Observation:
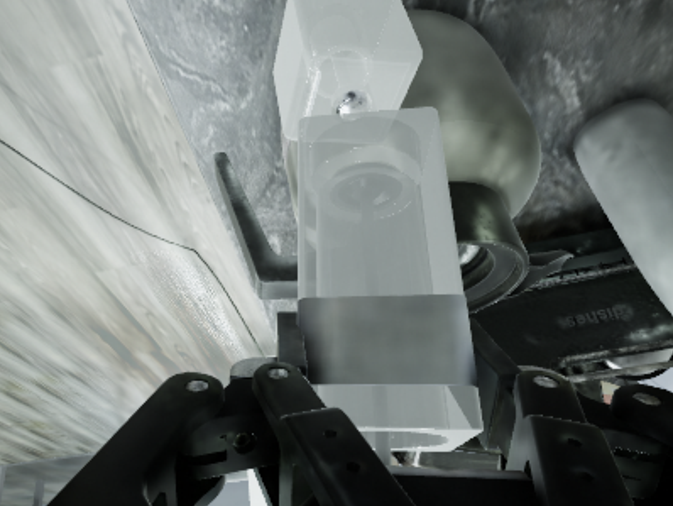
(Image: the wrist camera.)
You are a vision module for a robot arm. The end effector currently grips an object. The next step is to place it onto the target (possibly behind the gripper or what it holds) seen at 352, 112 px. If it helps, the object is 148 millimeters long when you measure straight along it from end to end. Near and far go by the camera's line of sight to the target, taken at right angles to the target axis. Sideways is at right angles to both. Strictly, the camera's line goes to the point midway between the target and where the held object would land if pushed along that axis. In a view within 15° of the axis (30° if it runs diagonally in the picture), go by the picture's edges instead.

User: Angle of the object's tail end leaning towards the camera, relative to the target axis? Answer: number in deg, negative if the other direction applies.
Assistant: -5

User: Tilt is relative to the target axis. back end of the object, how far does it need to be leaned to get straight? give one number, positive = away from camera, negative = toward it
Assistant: -5°

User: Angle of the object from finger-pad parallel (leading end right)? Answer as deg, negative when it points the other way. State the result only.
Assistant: 0

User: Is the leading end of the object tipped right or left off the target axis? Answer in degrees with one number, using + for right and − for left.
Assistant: 9

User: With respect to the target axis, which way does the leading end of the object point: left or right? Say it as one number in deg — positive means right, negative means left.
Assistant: 9

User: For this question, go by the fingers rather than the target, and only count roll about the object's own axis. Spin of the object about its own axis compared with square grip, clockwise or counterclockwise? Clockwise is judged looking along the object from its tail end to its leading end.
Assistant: counterclockwise
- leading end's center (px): (363, 153)
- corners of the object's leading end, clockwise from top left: (297, 115), (439, 104), (419, 184), (304, 191)
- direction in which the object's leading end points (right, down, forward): [0.04, -0.91, 0.42]
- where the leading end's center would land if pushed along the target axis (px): (352, 113)
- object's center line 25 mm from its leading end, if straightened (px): (377, 203)
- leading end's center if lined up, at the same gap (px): (364, 152)
